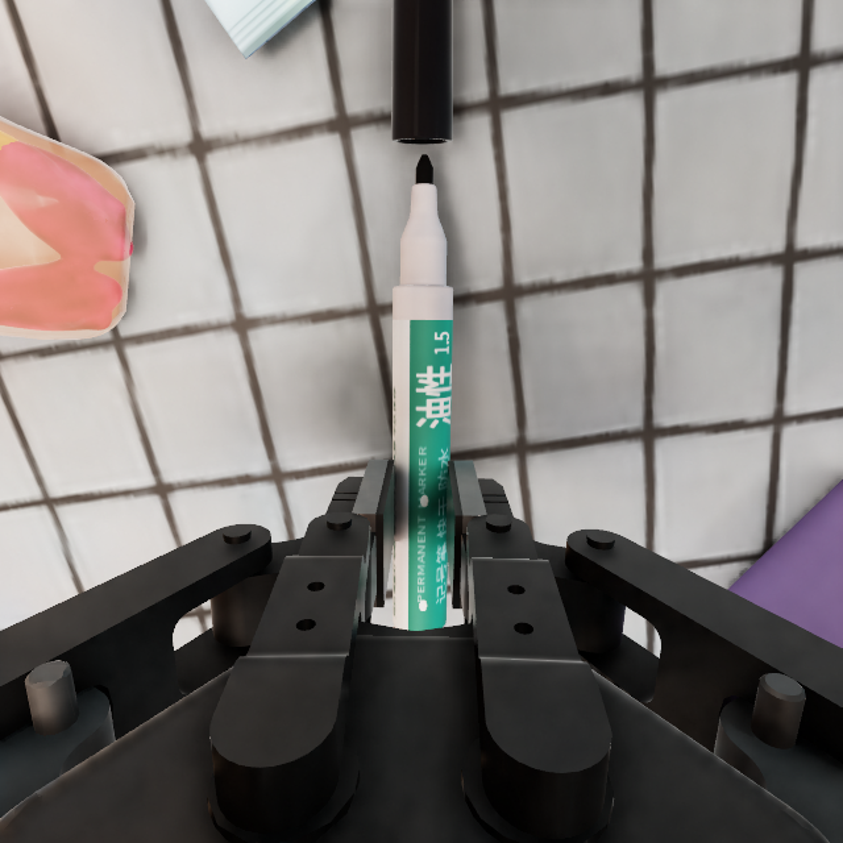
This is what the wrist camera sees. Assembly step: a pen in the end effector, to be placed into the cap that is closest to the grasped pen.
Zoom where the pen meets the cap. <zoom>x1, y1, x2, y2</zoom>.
<zoom>320, 120, 520, 320</zoom>
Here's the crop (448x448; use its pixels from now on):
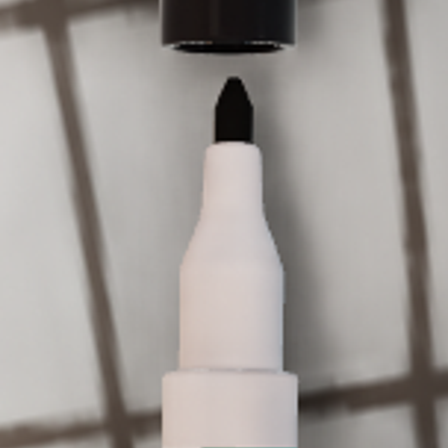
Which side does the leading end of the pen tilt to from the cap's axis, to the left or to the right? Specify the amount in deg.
0°
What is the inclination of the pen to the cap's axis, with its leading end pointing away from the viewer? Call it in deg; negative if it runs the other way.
10
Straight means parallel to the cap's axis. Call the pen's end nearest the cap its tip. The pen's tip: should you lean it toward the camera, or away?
toward
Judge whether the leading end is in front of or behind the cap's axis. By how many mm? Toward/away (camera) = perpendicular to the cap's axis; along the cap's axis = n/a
Can't tell exactly from this view: somewhere between 13 mm in front and 0 mm. I'd look again from closer, or from another side.
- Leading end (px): (233, 79)
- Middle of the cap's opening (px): (228, 48)
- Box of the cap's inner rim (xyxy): [175, 42, 282, 54]
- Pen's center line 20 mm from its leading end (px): (231, 269)
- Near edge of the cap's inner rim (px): (228, 42)
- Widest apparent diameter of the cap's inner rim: 108 px
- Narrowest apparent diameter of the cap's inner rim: 12 px
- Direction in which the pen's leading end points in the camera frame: [0.01, -0.99, -0.17]
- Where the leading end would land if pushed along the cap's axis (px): (234, 46)
